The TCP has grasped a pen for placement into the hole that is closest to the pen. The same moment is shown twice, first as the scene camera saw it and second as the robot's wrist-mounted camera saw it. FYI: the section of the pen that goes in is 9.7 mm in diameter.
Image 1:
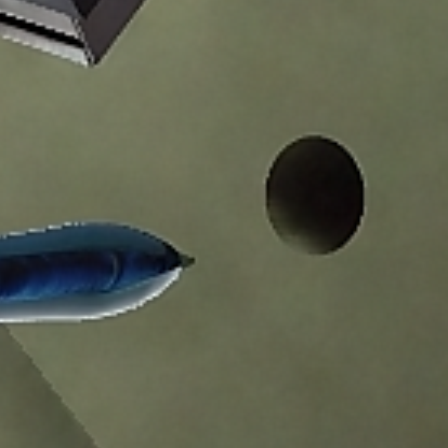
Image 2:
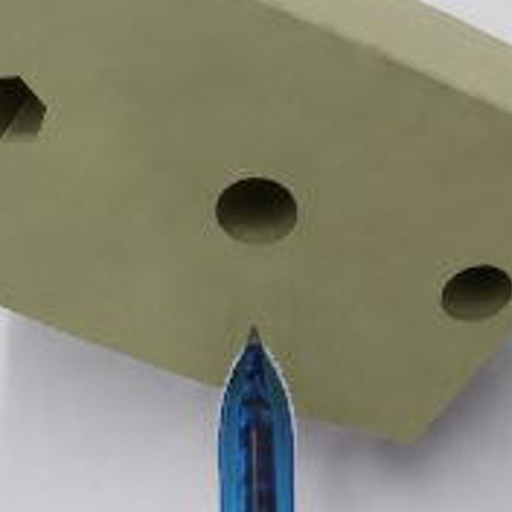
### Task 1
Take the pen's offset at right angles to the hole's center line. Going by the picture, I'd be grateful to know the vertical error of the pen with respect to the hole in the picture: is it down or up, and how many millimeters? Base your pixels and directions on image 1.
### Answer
Down, 6.4 mm
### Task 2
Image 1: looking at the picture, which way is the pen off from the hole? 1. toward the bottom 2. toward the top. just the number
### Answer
1
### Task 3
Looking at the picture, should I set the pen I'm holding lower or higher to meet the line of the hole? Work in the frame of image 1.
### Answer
higher
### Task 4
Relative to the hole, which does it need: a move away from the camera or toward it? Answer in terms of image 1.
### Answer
toward
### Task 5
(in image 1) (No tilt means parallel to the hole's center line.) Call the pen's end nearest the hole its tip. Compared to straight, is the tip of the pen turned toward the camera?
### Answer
No
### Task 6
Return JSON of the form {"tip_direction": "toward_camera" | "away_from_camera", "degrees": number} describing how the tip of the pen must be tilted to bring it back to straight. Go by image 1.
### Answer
{"tip_direction": "toward_camera", "degrees": 3}
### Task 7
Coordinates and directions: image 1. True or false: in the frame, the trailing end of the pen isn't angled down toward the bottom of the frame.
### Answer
False
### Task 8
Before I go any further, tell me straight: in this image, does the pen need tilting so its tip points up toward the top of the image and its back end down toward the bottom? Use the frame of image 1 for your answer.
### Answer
No
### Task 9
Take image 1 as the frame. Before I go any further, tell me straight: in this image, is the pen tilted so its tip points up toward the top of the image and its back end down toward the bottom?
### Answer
Yes
